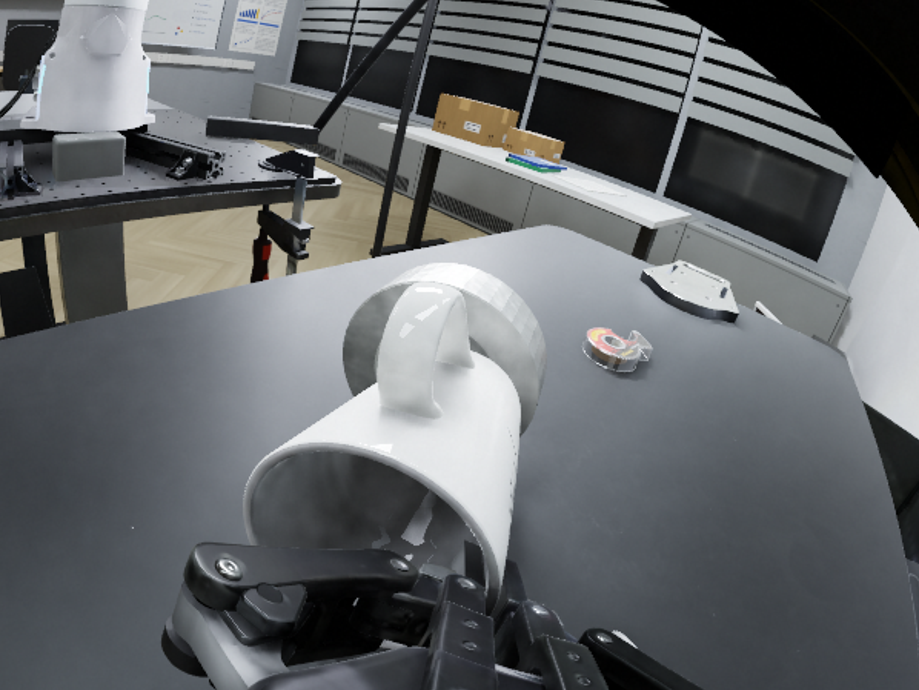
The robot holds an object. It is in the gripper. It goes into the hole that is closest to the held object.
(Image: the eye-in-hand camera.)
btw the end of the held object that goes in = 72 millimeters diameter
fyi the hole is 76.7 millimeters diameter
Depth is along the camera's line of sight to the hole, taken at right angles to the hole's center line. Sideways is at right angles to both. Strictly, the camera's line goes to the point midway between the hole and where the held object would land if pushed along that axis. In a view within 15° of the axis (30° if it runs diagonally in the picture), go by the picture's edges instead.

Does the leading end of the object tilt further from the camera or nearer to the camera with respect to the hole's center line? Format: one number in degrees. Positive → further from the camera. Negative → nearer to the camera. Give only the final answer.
11
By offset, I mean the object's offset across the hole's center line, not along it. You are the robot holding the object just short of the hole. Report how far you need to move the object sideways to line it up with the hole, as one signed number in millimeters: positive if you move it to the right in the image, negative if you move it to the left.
-18.8 mm
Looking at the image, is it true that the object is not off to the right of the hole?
No
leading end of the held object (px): [456, 409]
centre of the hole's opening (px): [433, 380]
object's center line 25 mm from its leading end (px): [444, 428]
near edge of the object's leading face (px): [489, 358]
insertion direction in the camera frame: [0.26, -0.28, 0.92]
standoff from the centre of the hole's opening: 2.11 cm
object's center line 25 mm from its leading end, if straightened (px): [440, 436]
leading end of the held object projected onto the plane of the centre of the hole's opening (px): [467, 389]
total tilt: 11°
